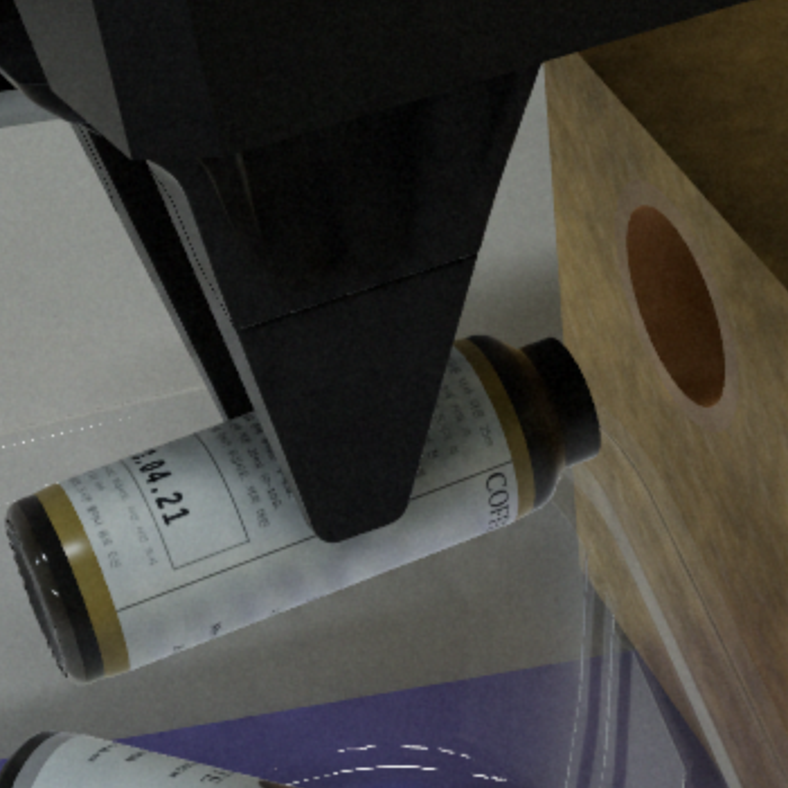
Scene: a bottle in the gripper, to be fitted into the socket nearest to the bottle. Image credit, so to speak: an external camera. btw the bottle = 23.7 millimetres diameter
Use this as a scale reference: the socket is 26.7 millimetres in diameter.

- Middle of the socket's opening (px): [674, 306]
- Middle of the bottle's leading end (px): [571, 397]
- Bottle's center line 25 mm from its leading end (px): [387, 466]
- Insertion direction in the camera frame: [0.90, -0.33, 0.27]
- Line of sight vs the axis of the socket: 70.2°
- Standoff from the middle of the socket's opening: 16.2 mm
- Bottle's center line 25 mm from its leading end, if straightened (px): [386, 464]
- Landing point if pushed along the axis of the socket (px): [687, 355]
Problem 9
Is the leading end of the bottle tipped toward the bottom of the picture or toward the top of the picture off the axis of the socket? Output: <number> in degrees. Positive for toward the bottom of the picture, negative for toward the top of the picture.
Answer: -0.4
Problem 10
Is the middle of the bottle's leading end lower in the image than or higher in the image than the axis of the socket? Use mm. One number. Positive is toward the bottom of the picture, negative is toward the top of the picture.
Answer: 6.2
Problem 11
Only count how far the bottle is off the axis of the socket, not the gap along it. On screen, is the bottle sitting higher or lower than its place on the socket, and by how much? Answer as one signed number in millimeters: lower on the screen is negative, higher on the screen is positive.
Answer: -6.2 mm
